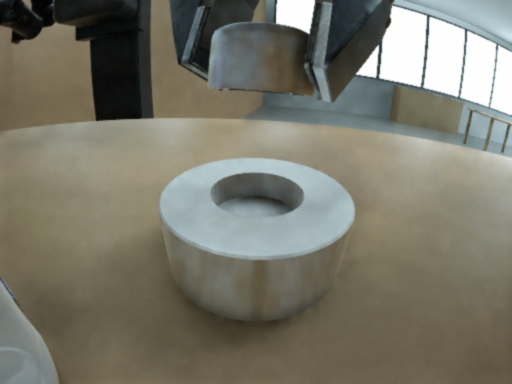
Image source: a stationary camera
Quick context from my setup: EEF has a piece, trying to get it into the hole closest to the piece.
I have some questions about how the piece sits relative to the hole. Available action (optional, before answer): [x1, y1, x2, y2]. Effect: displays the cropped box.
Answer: [120, 0, 410, 290]
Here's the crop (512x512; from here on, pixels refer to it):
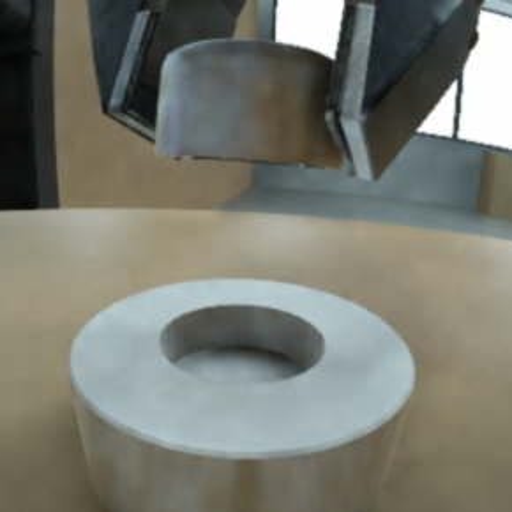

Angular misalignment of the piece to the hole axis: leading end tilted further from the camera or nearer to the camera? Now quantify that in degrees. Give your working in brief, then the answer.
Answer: If it were straight, the piece would be seen about 85° from end-on
It's seen about 91° from end-on
Its top leans 91 - 85 = 6° further from the camera, so its leading end points nearer to the camera
Answer: Nearer, 6 deg
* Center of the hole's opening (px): [242, 337]
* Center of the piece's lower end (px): [248, 161]
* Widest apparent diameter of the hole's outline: 167 px
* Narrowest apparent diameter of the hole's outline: 79 px
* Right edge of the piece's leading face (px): [340, 170]
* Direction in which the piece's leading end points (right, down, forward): [-0.08, 0.93, 0.37]
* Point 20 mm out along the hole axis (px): [245, 241]
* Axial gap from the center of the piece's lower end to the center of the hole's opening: 34.9 mm
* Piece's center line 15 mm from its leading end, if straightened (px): [251, 76]
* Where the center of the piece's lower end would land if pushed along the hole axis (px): [241, 339]
